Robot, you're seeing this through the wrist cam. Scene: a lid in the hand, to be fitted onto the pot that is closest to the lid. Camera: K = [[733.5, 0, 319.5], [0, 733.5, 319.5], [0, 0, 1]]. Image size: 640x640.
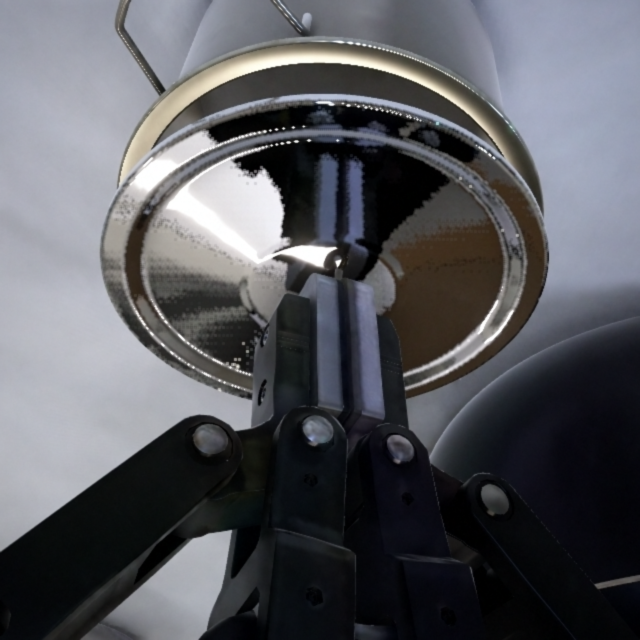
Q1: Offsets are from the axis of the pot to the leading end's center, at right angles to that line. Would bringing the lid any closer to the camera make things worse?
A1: No

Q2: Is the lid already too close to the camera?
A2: No

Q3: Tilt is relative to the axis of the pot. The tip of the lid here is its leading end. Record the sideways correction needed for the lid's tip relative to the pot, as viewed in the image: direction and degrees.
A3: Right, 4°

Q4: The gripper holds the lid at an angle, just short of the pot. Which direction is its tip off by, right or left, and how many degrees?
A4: Left, 4 degrees

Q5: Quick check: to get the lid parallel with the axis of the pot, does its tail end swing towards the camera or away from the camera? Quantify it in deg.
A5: Towards, 3°
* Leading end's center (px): [323, 282]
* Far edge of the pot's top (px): [313, 372]
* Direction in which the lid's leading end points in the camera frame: [0.01, -0.77, 0.64]
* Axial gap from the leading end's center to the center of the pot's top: 9.2 mm
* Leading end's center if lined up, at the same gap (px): [324, 268]
